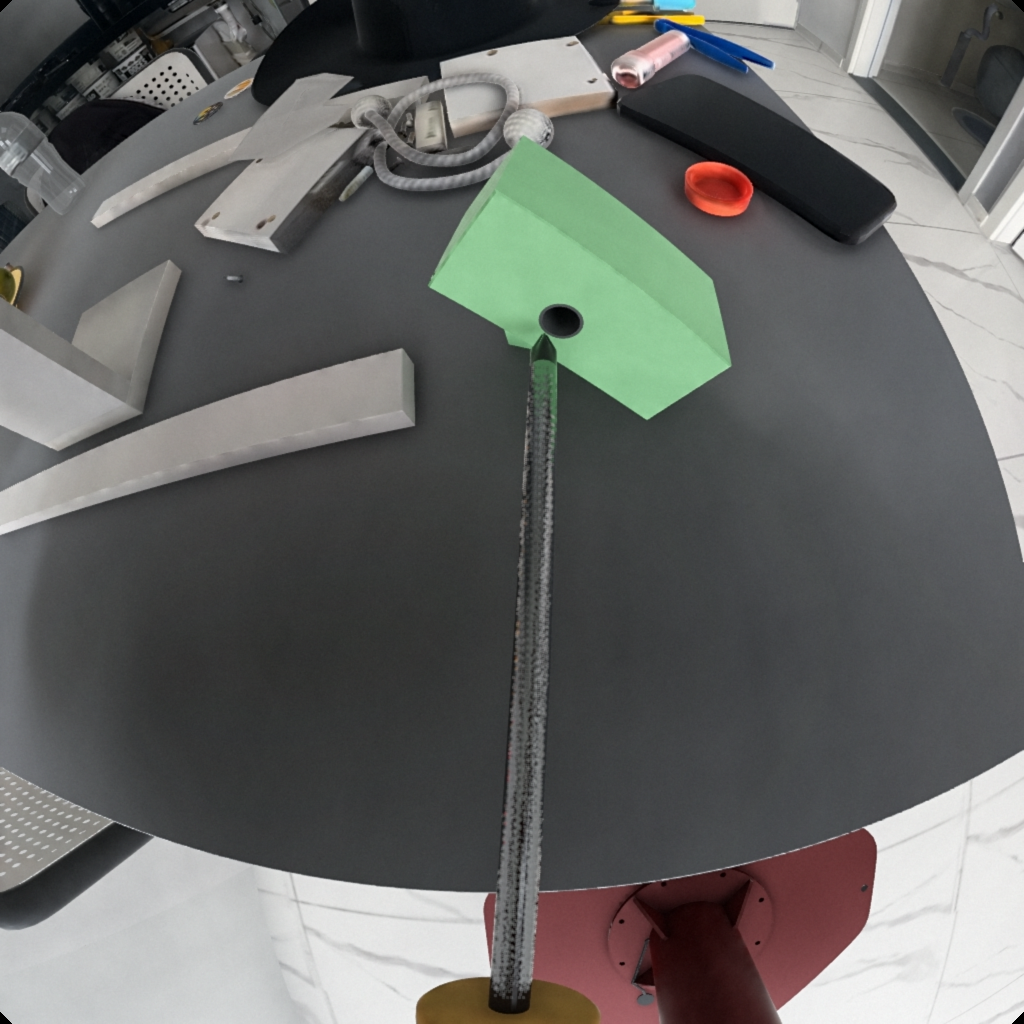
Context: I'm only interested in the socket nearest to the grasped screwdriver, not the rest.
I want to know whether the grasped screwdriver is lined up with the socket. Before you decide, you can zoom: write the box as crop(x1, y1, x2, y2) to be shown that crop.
crop(470, 260, 610, 400)
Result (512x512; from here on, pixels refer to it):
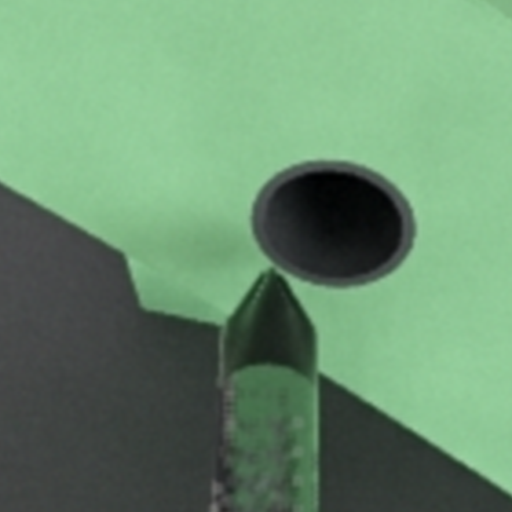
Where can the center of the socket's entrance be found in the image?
(332, 225)
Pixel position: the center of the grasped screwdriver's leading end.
(271, 275)
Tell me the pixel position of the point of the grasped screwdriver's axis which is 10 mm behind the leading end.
(268, 378)
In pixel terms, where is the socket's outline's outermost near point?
(342, 170)
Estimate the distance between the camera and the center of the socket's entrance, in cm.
11.8 cm
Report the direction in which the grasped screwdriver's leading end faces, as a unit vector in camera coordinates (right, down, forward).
[0.06, -0.86, 0.50]
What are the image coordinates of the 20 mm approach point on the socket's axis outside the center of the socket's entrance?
(300, 439)
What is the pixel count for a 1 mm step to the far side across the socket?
12.0
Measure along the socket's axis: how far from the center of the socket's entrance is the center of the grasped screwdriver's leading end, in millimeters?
3 mm
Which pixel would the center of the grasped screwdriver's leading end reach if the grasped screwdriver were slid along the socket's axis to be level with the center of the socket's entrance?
(276, 249)
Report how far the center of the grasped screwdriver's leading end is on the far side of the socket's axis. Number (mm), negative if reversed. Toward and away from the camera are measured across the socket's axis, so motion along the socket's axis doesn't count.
3
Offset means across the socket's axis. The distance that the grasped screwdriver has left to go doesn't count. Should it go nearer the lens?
Yes
